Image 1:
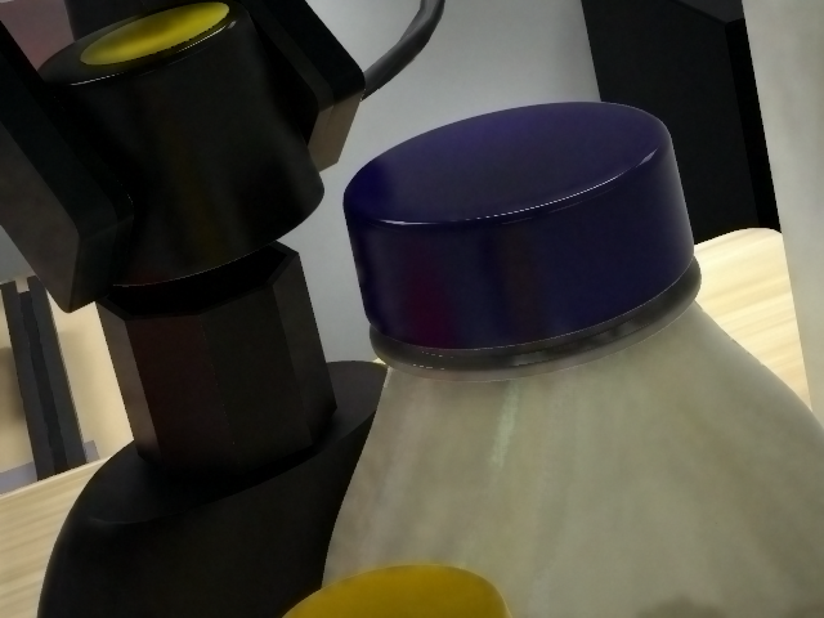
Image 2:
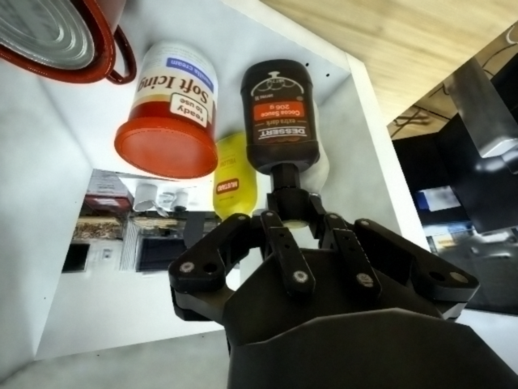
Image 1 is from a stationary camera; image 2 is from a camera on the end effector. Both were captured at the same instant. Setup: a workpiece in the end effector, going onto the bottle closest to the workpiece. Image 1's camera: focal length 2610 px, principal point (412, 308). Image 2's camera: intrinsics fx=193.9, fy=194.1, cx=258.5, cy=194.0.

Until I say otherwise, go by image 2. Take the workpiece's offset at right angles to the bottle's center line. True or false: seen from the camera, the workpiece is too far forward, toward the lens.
True

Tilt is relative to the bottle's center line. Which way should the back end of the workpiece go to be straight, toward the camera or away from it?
Away from the camera, by 4°.

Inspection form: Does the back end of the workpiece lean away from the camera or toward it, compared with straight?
The back end leans 4° toward the camera.
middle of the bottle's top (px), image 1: (196, 276)
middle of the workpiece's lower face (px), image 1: (206, 229)
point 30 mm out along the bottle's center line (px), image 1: (137, 54)
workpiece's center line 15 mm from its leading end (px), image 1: (166, 122)
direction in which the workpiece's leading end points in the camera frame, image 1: [0.30, 0.88, 0.36]
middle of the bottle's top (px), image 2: (285, 191)
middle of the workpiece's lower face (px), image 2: (290, 195)
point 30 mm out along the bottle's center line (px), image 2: (289, 224)
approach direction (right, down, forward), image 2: [-0.04, -0.93, 0.37]
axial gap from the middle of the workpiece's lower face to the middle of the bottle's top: 0.0047 m
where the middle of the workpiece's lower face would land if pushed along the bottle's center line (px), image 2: (290, 190)
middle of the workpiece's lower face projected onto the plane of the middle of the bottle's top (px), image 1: (215, 263)
